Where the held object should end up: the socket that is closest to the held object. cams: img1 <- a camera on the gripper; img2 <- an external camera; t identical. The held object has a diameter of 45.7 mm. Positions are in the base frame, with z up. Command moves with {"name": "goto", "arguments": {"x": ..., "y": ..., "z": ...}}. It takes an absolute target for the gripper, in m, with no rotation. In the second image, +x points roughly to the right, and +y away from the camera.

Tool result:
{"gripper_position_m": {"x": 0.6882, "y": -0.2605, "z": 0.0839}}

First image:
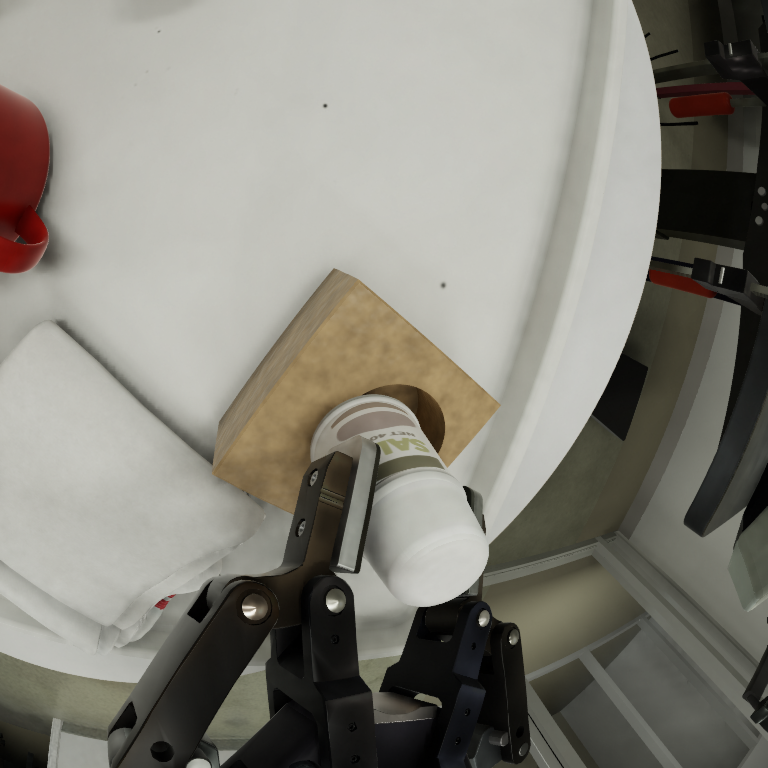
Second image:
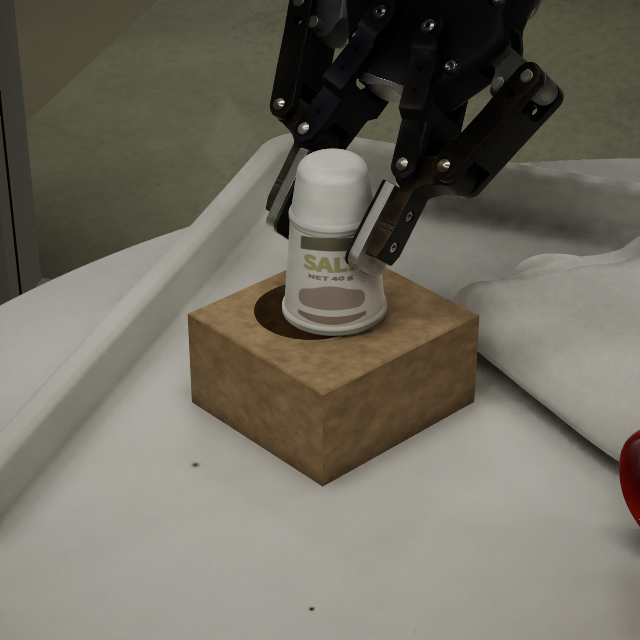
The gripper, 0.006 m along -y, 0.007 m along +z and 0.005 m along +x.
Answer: {"name": "goto", "arguments": {"x": 0.6932, "y": -0.2665, "z": 0.0909}}
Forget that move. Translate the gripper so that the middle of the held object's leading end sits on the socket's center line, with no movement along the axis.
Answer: {"name": "goto", "arguments": {"x": 0.6779, "y": -0.2612, "z": 0.0839}}
